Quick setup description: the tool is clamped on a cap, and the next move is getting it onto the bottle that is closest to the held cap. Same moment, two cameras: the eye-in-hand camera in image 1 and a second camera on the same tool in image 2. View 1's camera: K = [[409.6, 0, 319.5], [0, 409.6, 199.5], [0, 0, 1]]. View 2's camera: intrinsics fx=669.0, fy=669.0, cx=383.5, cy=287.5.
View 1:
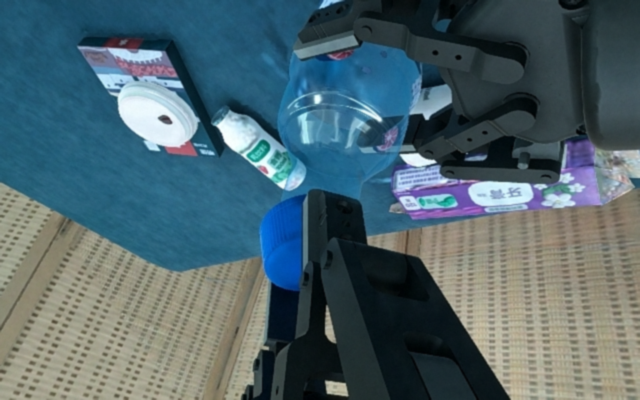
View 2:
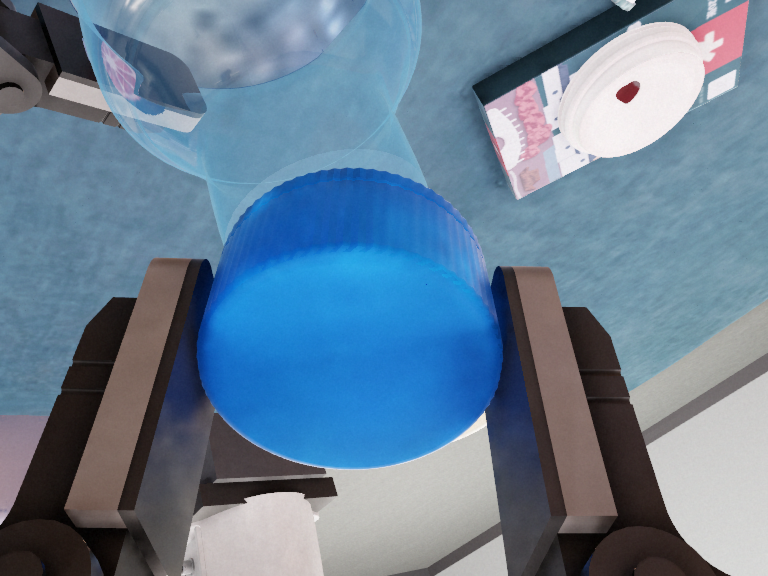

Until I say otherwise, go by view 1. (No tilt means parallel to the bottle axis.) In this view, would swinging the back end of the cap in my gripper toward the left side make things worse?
No
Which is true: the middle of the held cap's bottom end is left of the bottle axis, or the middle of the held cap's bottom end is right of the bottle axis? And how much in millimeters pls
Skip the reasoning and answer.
Left, 2.4 mm
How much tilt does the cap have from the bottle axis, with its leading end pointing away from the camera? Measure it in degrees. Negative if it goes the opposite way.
15
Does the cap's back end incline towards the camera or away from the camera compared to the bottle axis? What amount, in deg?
Towards, 15°
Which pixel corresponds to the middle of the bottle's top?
(317,208)
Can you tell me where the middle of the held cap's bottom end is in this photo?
(307,226)
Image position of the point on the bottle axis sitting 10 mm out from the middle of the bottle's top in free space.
(312,228)
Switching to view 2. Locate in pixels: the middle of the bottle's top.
(331,229)
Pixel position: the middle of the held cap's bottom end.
(353,285)
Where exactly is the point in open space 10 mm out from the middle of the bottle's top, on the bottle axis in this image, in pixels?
(349,278)
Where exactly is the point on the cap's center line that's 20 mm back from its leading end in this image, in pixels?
(350,377)
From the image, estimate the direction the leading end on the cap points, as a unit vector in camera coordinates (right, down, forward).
[-0.02, -0.60, 0.80]
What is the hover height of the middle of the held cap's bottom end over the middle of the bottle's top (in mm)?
10.0 mm
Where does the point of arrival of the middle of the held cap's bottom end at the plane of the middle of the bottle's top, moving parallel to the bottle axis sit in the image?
(335,237)
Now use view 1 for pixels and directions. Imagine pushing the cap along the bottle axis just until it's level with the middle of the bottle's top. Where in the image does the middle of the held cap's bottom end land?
(312,207)
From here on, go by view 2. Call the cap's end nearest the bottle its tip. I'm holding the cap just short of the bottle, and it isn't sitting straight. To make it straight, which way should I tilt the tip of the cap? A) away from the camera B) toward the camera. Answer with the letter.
B
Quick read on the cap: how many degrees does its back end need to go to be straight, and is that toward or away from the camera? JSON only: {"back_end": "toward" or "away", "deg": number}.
{"back_end": "away", "deg": 22}
